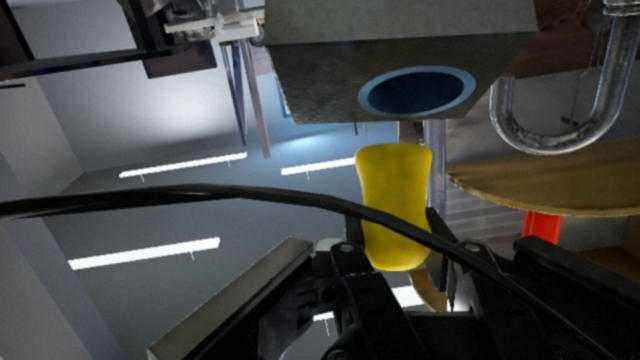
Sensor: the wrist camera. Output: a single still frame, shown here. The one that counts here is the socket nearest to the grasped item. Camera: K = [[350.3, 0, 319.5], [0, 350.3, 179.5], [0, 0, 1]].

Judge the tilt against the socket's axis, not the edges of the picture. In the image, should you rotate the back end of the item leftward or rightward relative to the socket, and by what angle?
Rightward, 2°
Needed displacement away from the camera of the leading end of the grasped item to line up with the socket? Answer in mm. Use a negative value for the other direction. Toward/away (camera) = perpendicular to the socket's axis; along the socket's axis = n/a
-29.1
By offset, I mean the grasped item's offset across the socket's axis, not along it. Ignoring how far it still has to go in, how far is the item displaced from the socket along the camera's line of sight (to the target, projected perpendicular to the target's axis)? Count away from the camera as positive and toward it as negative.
+29.1 mm
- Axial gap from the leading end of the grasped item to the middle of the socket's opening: 11.4 mm
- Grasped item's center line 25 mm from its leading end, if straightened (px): [395, 206]
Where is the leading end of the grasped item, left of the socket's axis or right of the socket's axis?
Left
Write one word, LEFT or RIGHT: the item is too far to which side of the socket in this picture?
LEFT
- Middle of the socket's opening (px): [413, 95]
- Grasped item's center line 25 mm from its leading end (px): [393, 206]
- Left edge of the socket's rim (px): [366, 100]
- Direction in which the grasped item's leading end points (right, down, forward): [0.00, -0.99, 0.12]
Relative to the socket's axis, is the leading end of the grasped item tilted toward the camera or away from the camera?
Toward
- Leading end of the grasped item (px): [391, 150]
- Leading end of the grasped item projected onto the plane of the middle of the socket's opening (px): [390, 126]
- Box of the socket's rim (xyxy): [367, 71, 463, 114]
